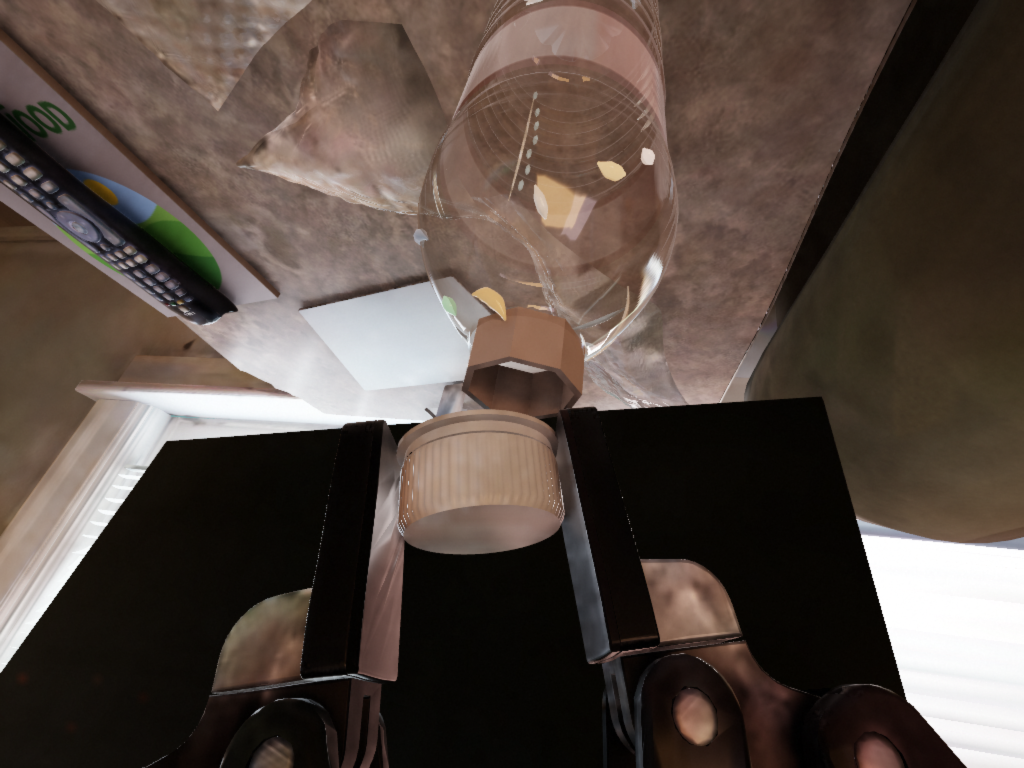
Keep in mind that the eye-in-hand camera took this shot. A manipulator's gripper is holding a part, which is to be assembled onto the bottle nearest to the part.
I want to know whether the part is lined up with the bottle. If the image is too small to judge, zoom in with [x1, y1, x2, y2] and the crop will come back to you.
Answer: [380, 320, 650, 590]
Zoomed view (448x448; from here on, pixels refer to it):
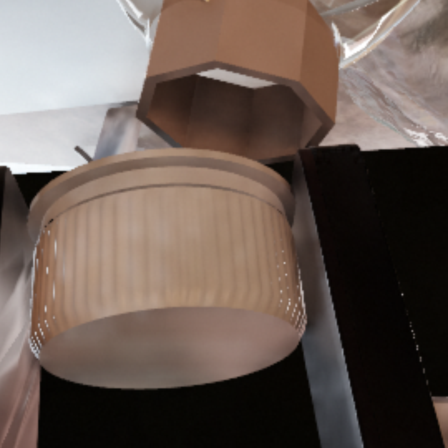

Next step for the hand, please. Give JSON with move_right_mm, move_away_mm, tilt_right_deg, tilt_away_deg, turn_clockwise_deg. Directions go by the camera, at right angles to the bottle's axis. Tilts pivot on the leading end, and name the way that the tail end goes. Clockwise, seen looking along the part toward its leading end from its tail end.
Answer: {"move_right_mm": 5.9, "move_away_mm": -3.3, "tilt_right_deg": -13, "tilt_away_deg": 6, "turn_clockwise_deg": 0}

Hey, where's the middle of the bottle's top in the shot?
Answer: [232, 120]

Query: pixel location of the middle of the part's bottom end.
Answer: [164, 217]

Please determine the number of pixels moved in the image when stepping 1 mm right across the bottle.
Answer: 8.3

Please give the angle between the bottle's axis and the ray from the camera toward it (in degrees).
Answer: 60

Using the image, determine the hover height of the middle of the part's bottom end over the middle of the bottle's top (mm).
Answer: 12.4

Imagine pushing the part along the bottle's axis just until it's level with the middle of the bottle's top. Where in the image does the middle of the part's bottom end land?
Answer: [182, 125]

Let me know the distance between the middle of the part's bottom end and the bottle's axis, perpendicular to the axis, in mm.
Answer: 6.8
